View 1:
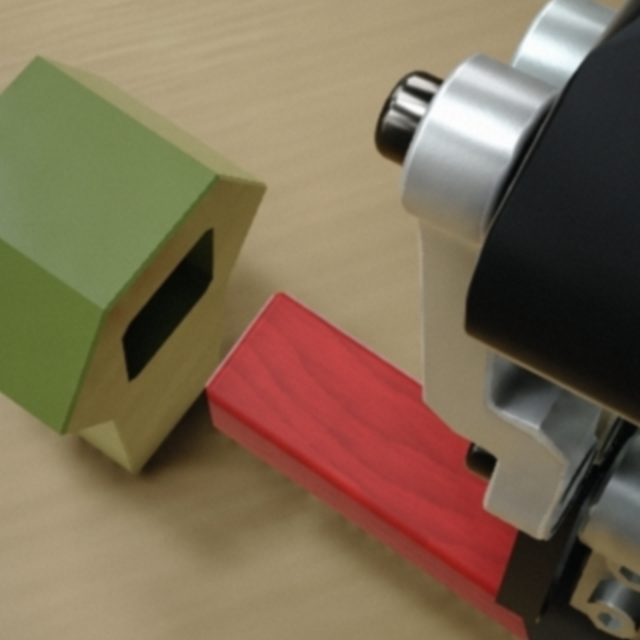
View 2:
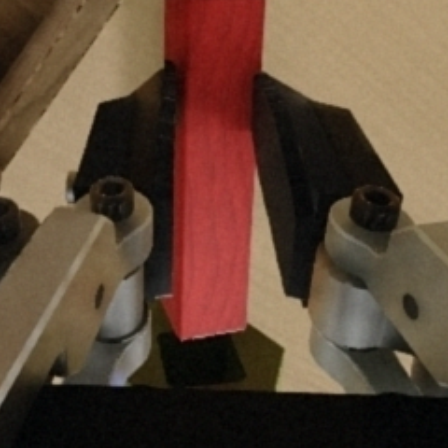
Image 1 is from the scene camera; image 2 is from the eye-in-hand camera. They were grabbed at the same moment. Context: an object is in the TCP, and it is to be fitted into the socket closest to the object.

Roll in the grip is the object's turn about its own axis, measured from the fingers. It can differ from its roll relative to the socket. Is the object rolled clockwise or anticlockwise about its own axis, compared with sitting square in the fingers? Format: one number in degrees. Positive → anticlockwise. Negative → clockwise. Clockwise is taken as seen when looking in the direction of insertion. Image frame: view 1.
+17
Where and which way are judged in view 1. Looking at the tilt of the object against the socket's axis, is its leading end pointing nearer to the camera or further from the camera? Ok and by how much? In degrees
1° nearer
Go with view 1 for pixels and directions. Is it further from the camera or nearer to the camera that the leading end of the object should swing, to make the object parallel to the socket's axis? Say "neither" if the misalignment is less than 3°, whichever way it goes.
neither
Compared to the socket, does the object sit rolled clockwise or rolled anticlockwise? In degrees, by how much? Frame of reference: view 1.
6° anticlockwise
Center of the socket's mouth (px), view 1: (170, 306)
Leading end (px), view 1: (240, 354)
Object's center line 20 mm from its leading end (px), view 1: (361, 437)
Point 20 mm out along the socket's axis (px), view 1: (287, 387)
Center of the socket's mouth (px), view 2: (199, 355)
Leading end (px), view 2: (201, 315)
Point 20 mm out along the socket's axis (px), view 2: (203, 288)
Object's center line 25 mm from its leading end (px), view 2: (205, 226)
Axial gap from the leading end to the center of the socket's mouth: 12 mm
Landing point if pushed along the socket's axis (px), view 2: (199, 355)
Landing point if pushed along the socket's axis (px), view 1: (170, 306)
